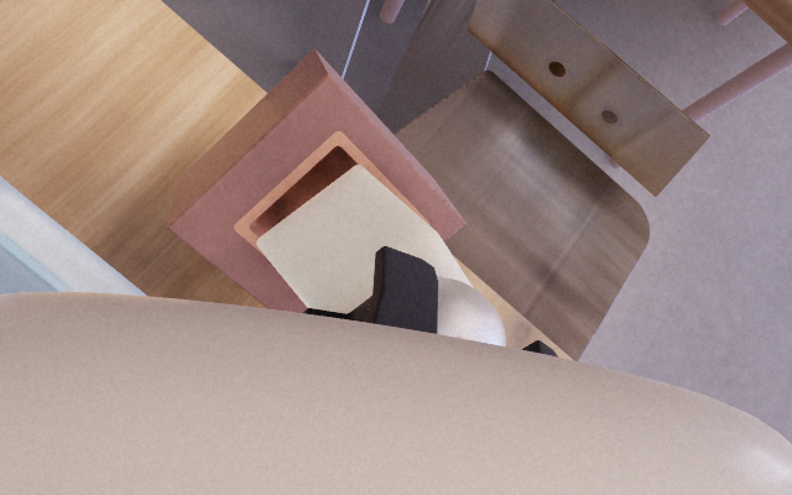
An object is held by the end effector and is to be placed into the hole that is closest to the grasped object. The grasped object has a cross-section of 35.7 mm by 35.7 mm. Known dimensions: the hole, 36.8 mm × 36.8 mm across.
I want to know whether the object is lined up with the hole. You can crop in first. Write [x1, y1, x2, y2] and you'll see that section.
[190, 50, 540, 400]
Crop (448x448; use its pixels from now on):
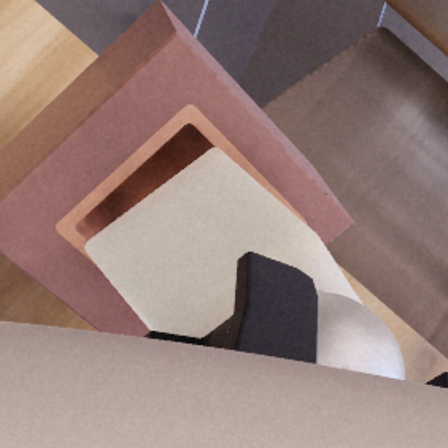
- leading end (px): [193, 254]
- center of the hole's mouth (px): [185, 226]
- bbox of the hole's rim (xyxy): [72, 120, 291, 321]
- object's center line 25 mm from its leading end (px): [229, 290]
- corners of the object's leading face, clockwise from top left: [80, 243], [213, 143], [295, 263], [175, 358]
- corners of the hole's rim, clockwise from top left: [72, 227], [189, 120], [291, 225], [181, 321]
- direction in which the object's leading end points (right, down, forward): [-0.35, -0.28, 0.89]
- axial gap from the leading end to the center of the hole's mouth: 0.015 m
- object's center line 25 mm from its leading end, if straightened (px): [209, 309]
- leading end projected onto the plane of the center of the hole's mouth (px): [185, 227]

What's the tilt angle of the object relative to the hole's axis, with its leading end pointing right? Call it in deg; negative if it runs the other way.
-11

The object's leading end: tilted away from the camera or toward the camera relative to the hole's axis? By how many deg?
away, 6 degrees

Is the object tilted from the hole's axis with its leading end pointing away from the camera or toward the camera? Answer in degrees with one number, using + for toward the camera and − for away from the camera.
-6

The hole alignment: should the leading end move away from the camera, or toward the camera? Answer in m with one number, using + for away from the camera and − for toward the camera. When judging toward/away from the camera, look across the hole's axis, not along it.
0.000

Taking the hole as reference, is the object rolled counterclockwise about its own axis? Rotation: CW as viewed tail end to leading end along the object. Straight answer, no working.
no

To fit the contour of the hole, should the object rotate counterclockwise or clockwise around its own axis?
counterclockwise

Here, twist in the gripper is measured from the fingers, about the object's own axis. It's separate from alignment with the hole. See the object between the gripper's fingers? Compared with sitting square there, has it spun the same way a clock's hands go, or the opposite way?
It has spun the same way as a clock's hands, by 18°.

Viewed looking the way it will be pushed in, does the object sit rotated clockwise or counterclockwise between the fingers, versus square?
clockwise
